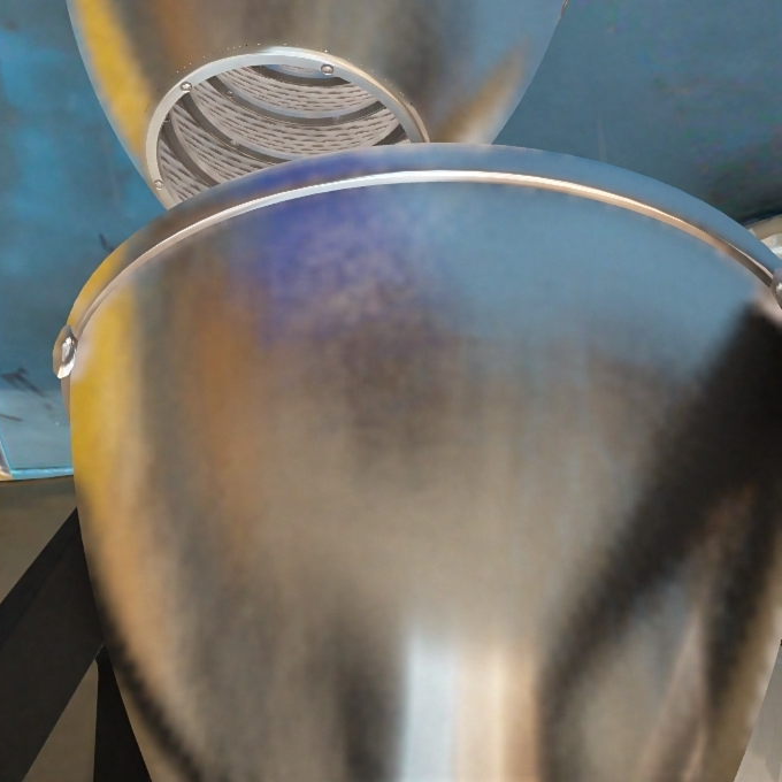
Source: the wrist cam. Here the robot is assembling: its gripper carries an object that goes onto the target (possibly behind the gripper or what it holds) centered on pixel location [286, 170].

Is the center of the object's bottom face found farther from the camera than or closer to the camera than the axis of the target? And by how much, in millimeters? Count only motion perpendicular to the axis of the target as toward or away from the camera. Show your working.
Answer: Leading end at x=430, y=413, target at x=286, y=170
Gap along the axis ≈ 27.0 mm
Pushed straight on, it lands at x=433, y=214
Its miss has a component of 33.7 px farther from the camera
Scale that way ≈ 6.42 px/mm
Offset = 33.7 / 6.42 = 5.2 mm
=> farther, 5.2 mm
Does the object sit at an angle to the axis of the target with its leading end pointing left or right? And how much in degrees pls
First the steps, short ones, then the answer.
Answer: Leading end at x=430, y=413
30 mm back along its center line: x=432, y=725
If it were straight, that would be at x=426, y=723
The difference has a component of 6.1 px right
At about 12.38 px/mm, that's 6.1 / 12.38 = 0.5 mm
Its rear end leans asin(0.5 / 30) = 1° that way, so its leading end points left
=> left, 1°
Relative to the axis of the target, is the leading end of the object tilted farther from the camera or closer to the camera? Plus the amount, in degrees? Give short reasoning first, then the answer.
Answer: If it were straight, the object would be seen about 56° from end-on
It's seen about 57° from end-on
Its rear end leans 57 - 56 = 1° farther from the camera, so its leading end points closer to the camera
=> closer, 1°
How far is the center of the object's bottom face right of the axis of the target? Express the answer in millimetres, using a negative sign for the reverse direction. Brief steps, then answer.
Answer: Leading end at x=430, y=413, target at x=286, y=170
Gap along the axis ≈ 27.0 mm
Pushed straight on, it lands at x=433, y=214
Its miss has a component of 150.3 px right
Scale that way ≈ 8.94 px/mm
Offset = 150.3 / 8.94 = 16.8 mm
=> 16.8
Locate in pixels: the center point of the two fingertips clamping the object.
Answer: x=425, y=431
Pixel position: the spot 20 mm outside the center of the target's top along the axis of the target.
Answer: x=266, y=311
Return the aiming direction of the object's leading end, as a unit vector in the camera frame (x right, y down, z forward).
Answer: [0.05, -0.80, 0.60]
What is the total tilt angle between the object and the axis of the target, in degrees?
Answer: 1°
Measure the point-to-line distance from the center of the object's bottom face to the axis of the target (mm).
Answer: 17.6 mm
